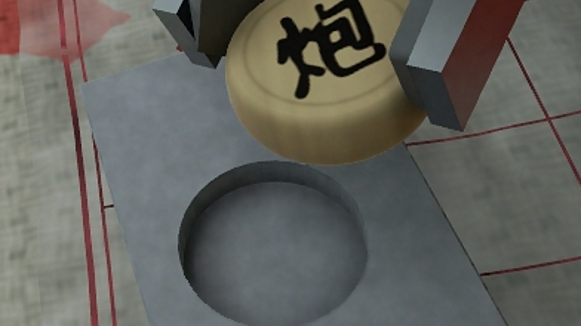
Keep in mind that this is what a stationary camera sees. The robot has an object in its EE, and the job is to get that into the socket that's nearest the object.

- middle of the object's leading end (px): (336, 95)
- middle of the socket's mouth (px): (271, 239)
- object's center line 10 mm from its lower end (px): (325, 46)
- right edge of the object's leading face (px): (435, 81)
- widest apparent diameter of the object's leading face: 196 px
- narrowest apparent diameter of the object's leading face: 143 px
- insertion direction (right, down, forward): [0.18, 0.64, 0.75]
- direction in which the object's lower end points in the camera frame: [0.29, 0.68, 0.67]
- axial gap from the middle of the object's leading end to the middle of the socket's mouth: 25.8 mm
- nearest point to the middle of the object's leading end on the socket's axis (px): (260, 146)
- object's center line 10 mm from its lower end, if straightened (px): (335, 50)
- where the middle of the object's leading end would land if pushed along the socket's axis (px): (337, 193)
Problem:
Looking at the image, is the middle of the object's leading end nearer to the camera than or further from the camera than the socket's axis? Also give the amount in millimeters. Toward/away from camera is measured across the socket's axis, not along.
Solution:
8.1 mm further
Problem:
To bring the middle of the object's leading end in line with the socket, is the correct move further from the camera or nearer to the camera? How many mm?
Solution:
8.1 mm nearer
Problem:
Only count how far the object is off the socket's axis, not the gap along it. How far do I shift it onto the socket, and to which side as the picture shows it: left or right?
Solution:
10.8 mm to the left
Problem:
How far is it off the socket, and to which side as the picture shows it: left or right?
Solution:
10.8 mm to the right
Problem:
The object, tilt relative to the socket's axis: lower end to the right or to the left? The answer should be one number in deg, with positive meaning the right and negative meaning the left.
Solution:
7
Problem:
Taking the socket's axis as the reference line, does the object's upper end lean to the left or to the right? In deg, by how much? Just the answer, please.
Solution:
7° left
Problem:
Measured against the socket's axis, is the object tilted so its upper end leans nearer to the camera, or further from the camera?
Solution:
further
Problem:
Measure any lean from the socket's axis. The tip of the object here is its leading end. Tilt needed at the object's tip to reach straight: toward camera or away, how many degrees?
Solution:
Away, 5°
